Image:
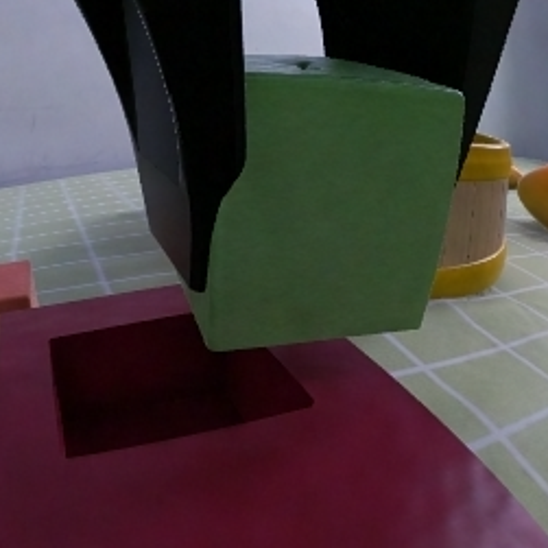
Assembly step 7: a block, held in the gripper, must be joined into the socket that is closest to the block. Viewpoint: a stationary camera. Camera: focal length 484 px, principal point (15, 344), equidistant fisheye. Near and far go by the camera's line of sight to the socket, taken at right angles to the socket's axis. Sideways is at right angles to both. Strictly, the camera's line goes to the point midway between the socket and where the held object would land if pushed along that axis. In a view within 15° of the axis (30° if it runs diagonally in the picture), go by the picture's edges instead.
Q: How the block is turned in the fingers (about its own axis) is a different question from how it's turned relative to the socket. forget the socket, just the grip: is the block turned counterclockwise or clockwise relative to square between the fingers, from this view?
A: clockwise
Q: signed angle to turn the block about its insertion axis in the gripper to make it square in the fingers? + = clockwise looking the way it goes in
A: -6.6°
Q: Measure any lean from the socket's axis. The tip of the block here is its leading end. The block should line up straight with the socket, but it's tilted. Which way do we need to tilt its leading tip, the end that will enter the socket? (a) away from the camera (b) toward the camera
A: b
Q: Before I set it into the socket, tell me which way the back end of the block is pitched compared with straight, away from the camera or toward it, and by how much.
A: Toward the camera by 7.2°
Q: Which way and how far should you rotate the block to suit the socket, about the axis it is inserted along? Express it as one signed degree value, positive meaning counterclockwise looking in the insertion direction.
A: +6.3°
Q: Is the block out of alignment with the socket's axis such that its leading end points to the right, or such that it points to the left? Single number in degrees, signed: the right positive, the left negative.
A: -4.2
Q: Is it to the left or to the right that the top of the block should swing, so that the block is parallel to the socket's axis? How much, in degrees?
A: Left, 4.2°
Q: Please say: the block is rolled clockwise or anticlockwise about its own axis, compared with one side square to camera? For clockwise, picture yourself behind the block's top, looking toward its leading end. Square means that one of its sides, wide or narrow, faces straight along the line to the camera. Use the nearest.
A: Anticlockwise
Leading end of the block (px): (283, 278)
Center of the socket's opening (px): (164, 366)
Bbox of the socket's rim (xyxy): [44, 306, 320, 459]
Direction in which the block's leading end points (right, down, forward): [0.16, 0.81, 0.56]
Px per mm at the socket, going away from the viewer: 3.1
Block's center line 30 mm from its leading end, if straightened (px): (275, 88)
